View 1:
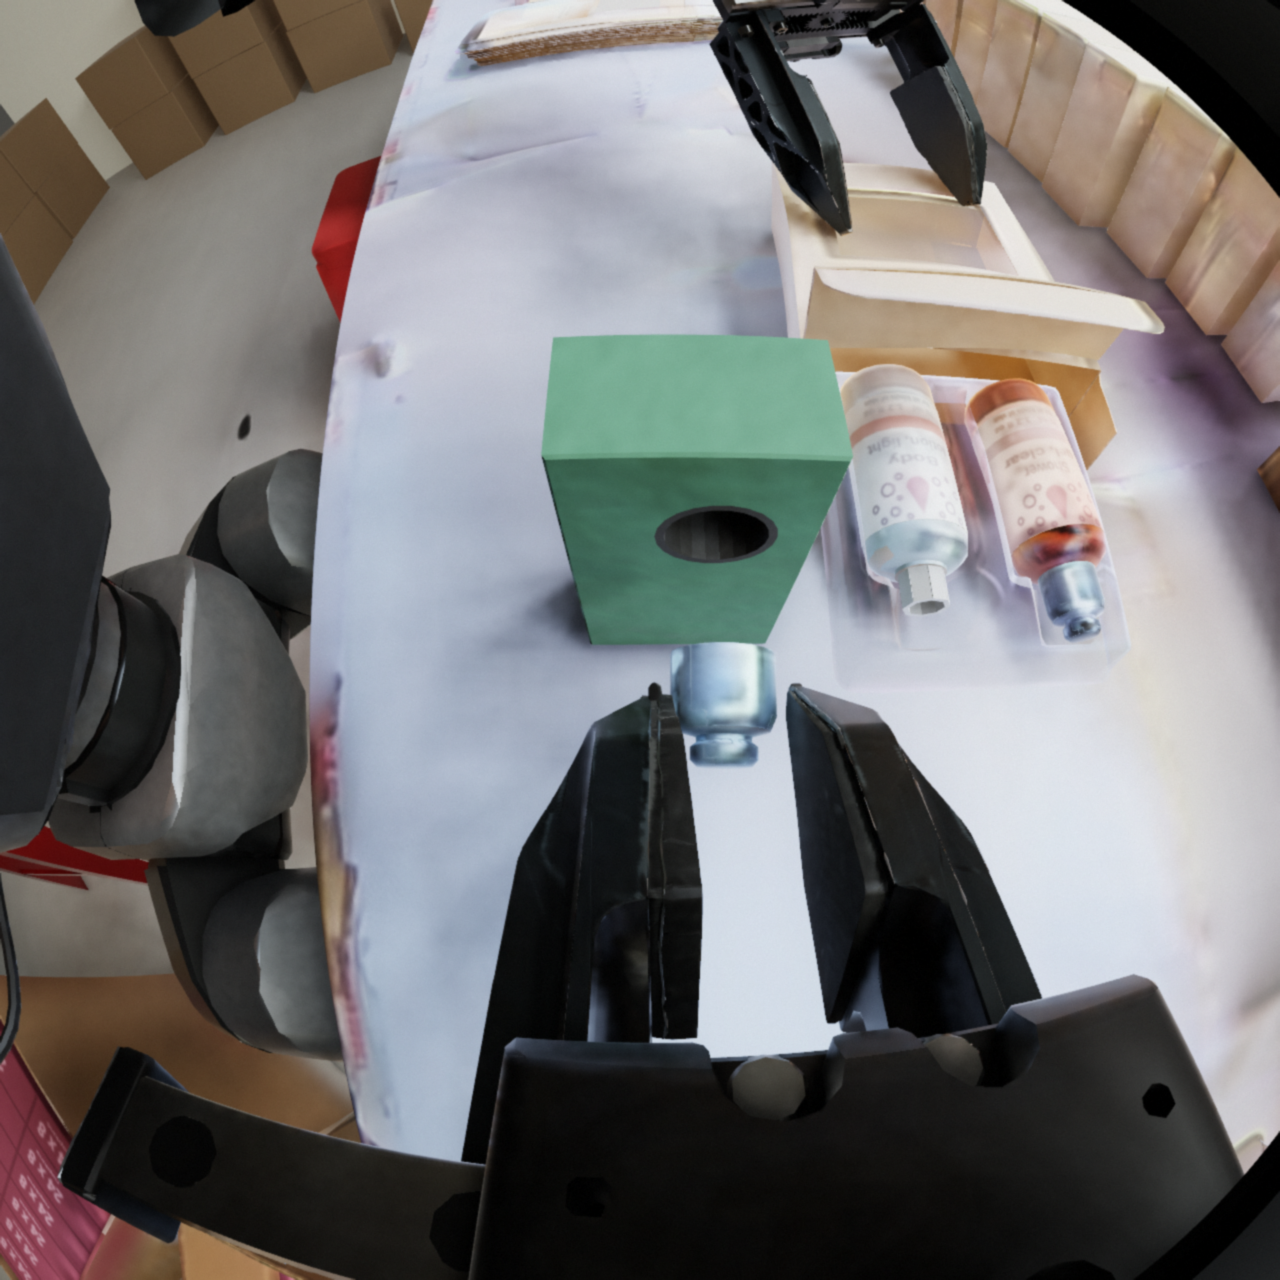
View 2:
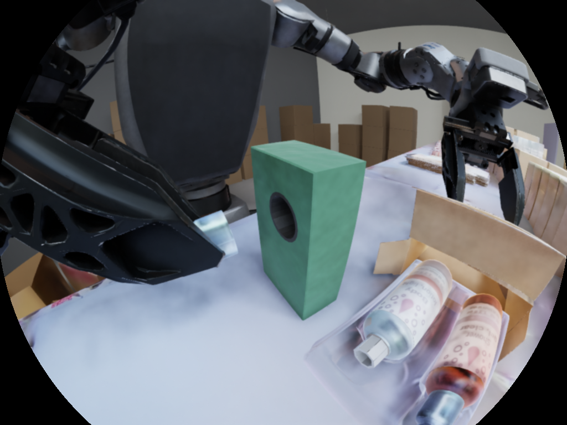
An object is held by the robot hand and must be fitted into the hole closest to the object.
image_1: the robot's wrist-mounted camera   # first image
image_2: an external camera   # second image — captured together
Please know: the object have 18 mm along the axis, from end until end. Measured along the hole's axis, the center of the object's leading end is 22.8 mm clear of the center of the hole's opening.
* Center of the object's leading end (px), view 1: [722, 654]
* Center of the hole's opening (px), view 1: [716, 536]
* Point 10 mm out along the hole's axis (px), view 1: [719, 587]
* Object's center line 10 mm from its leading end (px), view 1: [723, 714]
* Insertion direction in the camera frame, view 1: [0.00, -0.94, 0.33]
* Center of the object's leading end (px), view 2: [229, 231]
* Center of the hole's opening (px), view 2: [282, 217]
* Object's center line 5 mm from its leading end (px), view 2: [217, 236]
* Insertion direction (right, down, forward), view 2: [0.85, -0.29, 0.44]
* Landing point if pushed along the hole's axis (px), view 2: [281, 213]
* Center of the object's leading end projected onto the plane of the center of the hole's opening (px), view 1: [716, 531]
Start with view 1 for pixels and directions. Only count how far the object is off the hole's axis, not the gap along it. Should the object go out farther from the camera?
Yes
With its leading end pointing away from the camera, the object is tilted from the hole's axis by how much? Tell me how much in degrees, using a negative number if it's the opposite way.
-4
